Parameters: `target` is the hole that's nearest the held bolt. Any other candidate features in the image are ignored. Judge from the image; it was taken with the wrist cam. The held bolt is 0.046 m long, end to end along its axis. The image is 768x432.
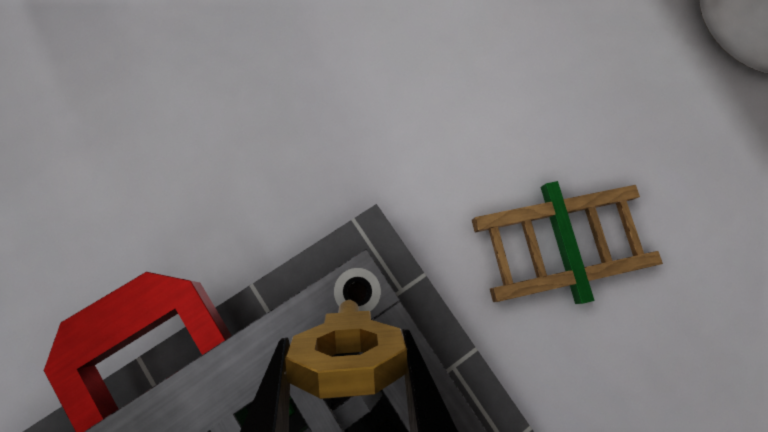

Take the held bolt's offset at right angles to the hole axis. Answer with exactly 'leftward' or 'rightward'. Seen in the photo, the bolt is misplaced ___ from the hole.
leftward

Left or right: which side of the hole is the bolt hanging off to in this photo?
left

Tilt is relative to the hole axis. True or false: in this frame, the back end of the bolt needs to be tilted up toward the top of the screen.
True

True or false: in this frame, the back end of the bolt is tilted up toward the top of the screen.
False

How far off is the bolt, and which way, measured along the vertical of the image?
5 mm toward the bottom

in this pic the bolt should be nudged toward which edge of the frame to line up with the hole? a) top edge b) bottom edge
a

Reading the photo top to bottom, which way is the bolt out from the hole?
Toward the bottom
